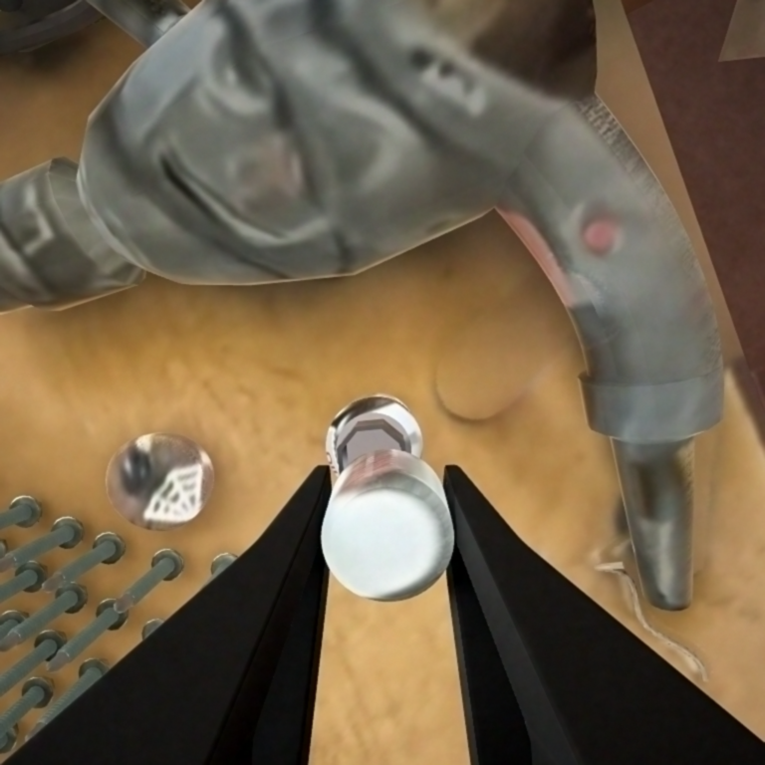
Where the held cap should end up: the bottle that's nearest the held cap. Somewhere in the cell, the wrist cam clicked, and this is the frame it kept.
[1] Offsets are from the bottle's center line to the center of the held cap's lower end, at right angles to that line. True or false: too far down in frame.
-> True
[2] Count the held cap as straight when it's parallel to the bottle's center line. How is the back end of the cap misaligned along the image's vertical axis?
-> Tilted down
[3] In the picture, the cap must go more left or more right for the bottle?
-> More left
